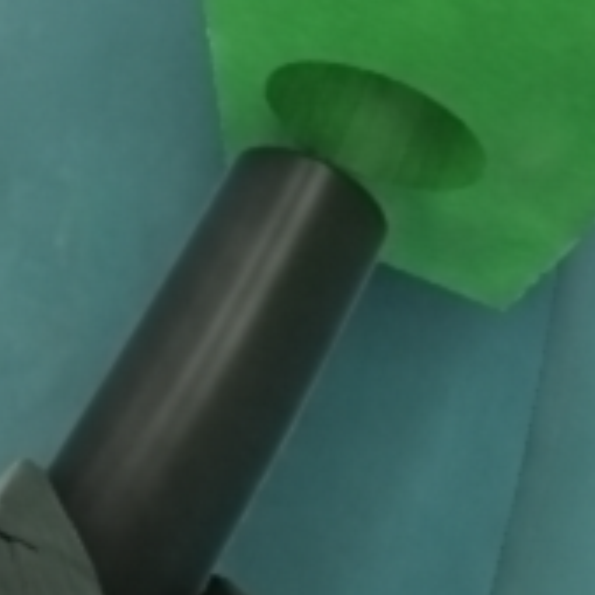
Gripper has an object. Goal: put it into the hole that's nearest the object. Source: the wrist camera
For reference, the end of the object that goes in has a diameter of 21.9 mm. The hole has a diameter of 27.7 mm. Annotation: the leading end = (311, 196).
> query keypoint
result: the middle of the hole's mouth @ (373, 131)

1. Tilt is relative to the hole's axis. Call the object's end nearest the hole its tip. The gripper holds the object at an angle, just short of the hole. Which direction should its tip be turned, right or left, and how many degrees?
Left, 3.2 degrees
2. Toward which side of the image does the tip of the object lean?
Right
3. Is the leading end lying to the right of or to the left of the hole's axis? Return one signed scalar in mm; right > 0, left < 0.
-3.8
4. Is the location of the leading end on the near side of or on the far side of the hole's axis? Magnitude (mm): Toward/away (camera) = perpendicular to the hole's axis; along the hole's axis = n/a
12.6 mm to the far side
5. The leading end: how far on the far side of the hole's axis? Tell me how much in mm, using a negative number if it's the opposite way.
12.6
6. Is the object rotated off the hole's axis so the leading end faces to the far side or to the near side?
far side
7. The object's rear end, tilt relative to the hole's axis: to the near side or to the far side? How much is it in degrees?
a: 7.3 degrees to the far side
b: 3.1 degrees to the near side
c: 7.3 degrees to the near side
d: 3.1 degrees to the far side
c
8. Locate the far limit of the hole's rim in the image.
(354, 171)
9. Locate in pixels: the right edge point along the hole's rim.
(481, 178)
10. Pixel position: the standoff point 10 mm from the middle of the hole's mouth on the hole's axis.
(341, 206)
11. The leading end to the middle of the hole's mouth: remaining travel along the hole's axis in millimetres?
6.1 mm
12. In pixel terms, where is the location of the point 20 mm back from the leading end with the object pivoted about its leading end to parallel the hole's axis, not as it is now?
(245, 339)
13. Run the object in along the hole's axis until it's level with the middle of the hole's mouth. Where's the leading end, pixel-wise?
(329, 155)
